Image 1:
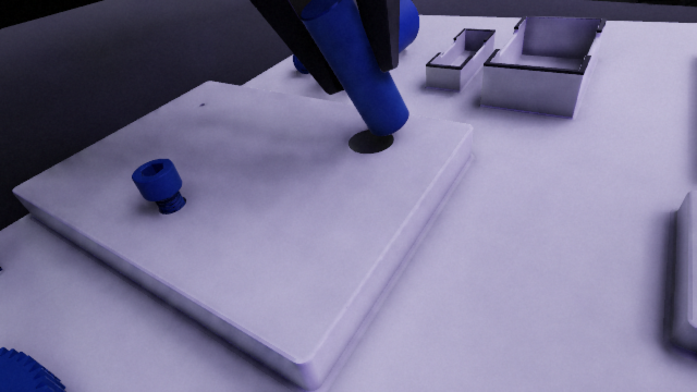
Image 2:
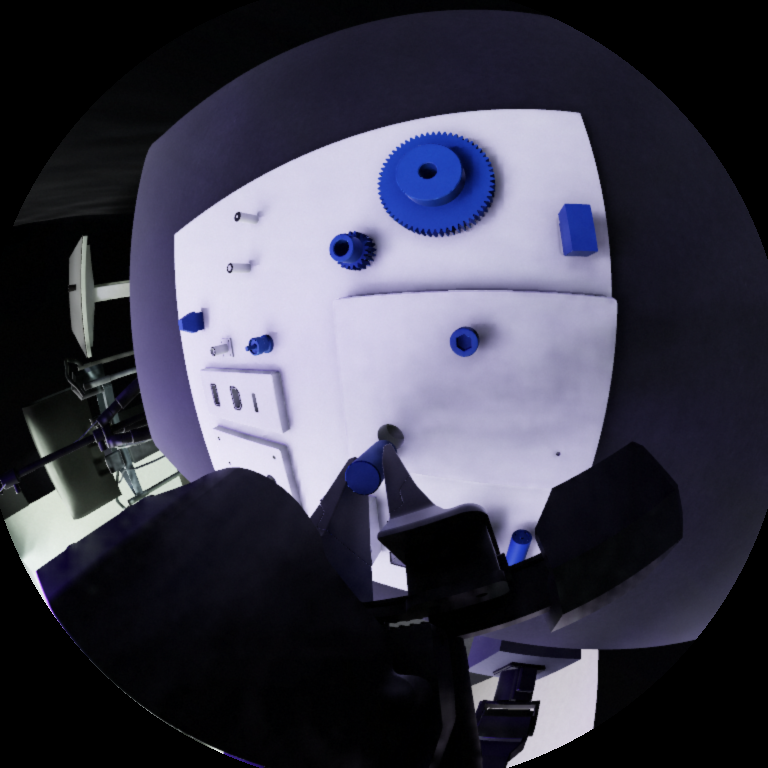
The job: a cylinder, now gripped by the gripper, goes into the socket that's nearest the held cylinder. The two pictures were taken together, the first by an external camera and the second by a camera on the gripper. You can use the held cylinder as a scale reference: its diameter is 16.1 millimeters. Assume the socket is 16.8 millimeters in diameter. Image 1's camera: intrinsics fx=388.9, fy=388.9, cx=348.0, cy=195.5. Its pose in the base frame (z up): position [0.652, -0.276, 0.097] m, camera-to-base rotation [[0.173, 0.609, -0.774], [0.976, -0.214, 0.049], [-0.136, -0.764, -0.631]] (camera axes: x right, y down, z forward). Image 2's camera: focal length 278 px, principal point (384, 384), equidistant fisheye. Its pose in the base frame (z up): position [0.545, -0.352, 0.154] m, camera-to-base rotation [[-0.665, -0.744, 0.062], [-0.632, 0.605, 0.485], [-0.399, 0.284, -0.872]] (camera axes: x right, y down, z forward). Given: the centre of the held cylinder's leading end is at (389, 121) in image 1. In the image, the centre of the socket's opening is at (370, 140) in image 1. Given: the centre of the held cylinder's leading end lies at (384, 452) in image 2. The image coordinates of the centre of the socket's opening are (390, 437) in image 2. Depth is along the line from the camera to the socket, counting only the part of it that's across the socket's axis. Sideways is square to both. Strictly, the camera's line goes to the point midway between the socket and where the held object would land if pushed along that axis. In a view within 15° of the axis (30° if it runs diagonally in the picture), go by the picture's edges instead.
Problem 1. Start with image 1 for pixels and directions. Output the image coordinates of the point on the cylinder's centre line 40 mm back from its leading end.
(337, 29)
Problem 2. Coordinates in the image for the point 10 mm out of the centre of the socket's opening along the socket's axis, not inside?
(368, 116)
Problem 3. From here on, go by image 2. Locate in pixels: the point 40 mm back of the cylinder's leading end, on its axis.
(367, 472)
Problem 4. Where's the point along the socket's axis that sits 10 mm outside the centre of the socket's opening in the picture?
(383, 445)
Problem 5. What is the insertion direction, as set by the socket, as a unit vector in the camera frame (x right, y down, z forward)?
[0.40, -0.28, 0.87]
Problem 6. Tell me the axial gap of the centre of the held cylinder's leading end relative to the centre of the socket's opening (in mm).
4 mm
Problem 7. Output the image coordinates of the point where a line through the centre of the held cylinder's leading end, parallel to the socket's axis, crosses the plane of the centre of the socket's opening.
(386, 449)
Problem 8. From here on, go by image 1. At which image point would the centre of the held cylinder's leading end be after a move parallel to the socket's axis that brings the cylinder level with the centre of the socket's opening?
(390, 130)
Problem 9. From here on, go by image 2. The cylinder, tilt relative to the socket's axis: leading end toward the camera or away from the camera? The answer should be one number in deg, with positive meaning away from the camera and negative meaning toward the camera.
22
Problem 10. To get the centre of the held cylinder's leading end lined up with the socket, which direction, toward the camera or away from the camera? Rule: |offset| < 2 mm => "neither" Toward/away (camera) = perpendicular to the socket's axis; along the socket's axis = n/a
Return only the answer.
toward
